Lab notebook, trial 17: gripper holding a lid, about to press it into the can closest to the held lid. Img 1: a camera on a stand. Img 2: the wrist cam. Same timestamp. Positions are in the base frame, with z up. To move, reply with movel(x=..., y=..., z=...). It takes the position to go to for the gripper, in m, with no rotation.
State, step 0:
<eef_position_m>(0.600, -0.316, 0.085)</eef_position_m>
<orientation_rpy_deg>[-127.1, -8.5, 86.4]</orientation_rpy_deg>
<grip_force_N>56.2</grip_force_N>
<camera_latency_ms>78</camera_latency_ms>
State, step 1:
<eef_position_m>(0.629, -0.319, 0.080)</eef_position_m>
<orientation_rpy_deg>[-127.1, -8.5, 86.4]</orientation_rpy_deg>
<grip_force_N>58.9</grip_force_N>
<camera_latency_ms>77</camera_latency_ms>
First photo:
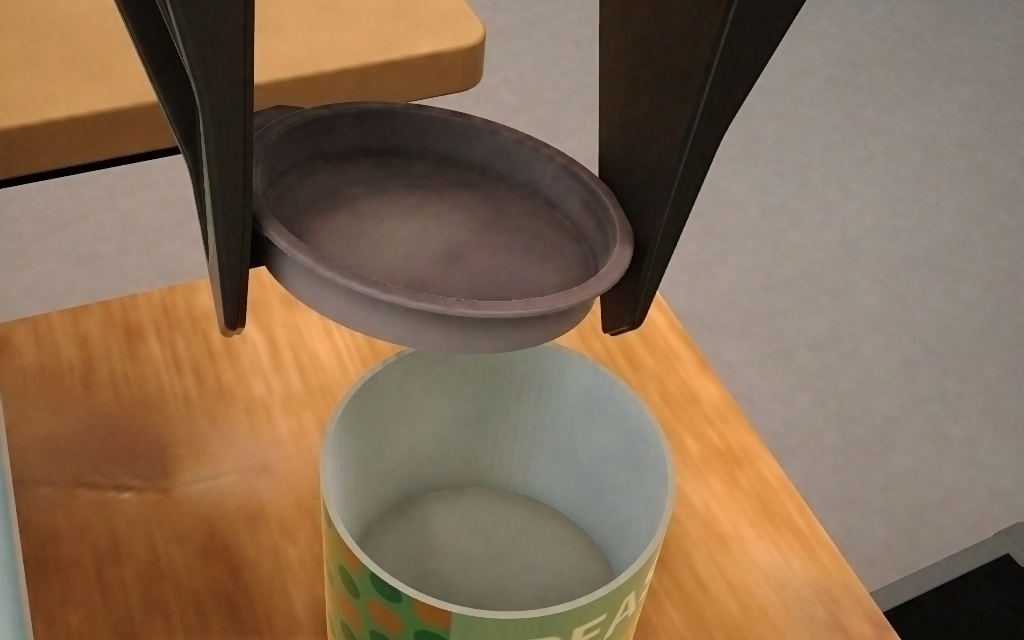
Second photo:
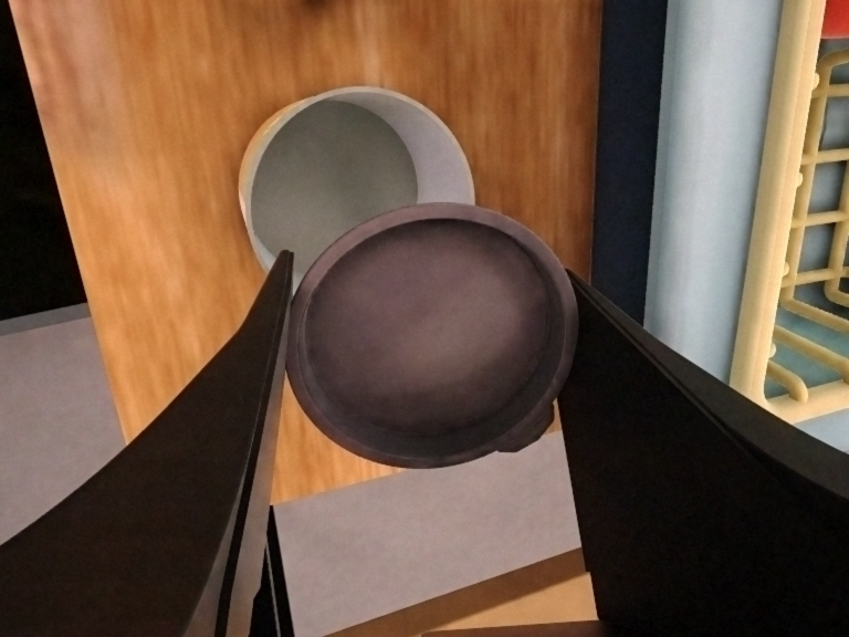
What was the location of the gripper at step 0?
(0.600, -0.316, 0.085)
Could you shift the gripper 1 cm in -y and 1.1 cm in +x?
movel(x=0.640, y=-0.329, z=0.080)
